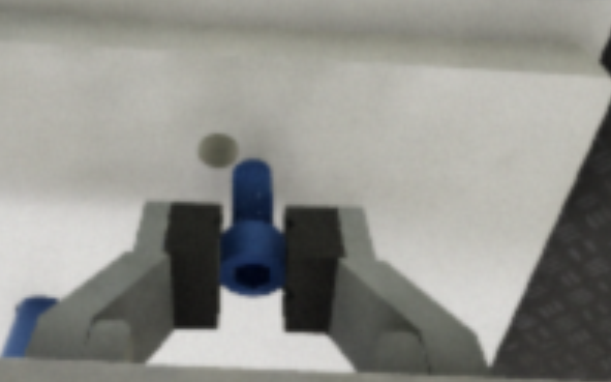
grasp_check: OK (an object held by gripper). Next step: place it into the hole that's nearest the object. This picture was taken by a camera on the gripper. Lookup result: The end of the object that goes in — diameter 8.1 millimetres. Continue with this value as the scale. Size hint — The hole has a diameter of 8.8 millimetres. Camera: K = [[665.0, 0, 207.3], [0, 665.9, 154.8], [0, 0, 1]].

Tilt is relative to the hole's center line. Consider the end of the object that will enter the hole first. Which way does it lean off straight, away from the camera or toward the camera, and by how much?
Toward the camera, 4.7°

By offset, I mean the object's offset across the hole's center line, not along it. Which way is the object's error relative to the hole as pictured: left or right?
Right

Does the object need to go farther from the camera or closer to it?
Closer to the camera, by 1.4 mm.

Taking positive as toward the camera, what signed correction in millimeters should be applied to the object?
+1.4 mm

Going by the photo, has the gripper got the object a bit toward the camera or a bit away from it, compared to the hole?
A bit away from the camera, 1.4 mm.
